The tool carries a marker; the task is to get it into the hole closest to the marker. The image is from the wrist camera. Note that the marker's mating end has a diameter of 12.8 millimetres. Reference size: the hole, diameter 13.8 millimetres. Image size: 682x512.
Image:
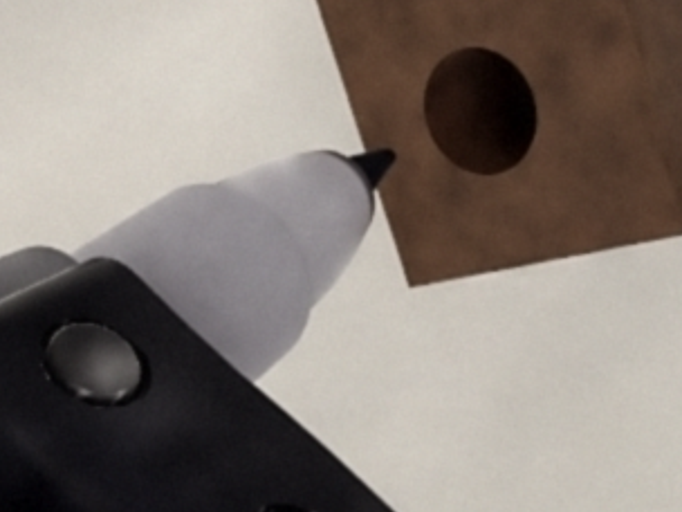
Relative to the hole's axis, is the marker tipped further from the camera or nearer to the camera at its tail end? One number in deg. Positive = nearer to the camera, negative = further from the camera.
3

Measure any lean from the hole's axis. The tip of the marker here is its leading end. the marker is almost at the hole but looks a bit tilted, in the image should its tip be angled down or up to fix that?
its tip should be angled down.

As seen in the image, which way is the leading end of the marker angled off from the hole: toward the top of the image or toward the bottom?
top
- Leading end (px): [377, 161]
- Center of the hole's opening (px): [478, 112]
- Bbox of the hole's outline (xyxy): [424, 47, 536, 175]
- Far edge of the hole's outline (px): [429, 133]
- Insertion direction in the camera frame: [0.56, -0.32, 0.76]

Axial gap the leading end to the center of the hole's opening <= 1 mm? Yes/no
No
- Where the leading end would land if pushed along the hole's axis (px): [482, 115]
